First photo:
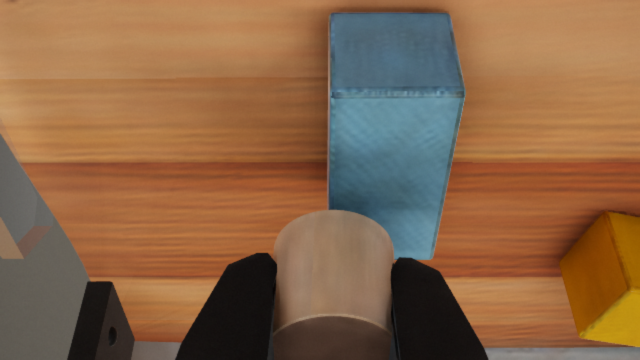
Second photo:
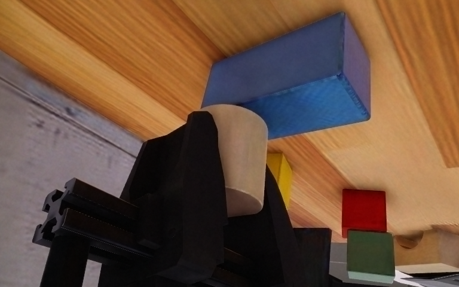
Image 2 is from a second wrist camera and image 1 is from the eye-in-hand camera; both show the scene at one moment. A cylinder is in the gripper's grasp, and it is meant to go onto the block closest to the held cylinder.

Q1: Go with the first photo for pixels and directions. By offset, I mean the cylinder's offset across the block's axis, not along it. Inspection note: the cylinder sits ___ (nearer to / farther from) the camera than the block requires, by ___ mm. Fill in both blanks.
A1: Farther from, 11.4 mm
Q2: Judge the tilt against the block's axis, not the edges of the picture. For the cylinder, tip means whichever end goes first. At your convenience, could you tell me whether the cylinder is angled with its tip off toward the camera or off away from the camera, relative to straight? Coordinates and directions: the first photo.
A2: Away
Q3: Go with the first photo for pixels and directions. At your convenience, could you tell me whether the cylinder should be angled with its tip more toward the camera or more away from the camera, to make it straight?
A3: Toward
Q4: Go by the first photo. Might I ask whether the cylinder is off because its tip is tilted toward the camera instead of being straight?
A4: No
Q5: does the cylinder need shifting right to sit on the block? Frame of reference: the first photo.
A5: yes
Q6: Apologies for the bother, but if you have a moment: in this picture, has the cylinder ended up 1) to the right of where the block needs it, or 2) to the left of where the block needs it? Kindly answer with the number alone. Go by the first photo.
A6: 2
